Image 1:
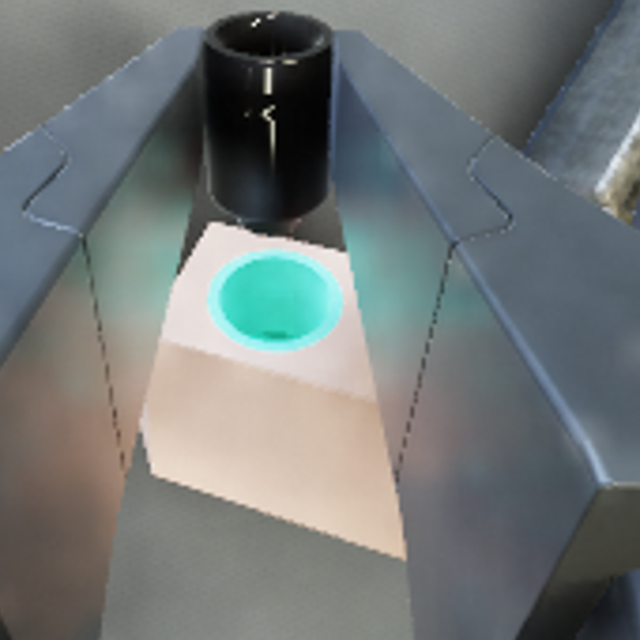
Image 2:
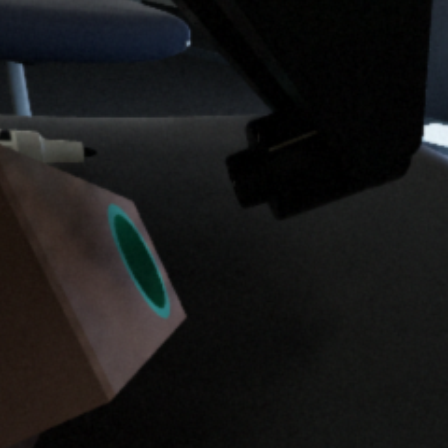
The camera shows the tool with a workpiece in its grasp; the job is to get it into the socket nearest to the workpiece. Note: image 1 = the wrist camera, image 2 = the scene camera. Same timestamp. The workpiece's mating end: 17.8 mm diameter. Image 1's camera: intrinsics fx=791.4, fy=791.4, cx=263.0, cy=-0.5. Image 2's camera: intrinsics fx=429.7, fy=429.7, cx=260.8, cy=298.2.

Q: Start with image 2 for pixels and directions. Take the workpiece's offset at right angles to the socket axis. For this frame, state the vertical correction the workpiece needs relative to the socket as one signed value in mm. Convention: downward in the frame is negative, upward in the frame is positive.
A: -5.8 mm
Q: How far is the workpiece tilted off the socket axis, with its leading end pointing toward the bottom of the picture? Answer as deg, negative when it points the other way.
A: -4.1
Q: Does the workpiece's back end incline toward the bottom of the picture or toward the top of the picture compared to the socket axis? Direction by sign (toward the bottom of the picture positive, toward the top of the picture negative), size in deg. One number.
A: 4.1
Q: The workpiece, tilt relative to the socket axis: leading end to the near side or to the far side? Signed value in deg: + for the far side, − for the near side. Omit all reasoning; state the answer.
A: -1.4
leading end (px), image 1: (268, 218)
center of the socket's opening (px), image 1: (275, 296)
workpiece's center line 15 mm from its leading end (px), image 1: (269, 128)
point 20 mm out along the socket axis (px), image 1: (276, 198)
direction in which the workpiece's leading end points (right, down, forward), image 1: [0.00, 0.94, 0.34]
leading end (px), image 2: (233, 184)
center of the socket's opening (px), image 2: (141, 261)
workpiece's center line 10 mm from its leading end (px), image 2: (286, 165)
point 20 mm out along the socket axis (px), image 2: (242, 216)
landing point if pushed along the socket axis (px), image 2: (126, 232)
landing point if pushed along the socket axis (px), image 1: (267, 323)
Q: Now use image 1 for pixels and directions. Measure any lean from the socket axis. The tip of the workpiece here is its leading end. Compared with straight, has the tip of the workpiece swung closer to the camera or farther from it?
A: closer
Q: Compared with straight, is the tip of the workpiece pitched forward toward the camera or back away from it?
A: The tip is pitched forward toward the camera.
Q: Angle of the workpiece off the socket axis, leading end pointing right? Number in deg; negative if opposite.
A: 0.6
